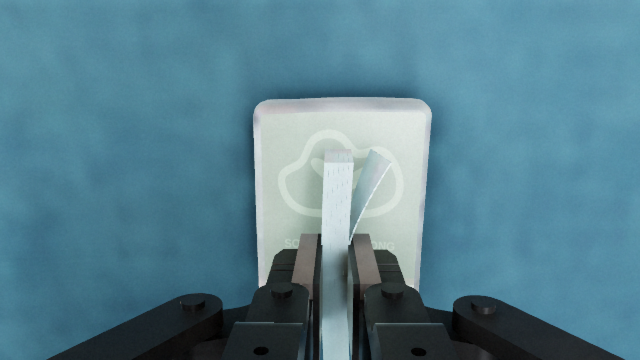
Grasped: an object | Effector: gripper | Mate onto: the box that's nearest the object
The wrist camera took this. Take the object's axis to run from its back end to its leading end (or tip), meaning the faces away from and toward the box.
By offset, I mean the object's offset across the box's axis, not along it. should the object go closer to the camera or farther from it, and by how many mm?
closer to the camera, 11.0 mm
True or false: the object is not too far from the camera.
False
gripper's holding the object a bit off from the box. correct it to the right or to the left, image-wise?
to the right
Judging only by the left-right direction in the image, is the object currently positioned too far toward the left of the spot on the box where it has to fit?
Yes
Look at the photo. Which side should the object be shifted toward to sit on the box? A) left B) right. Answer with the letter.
B
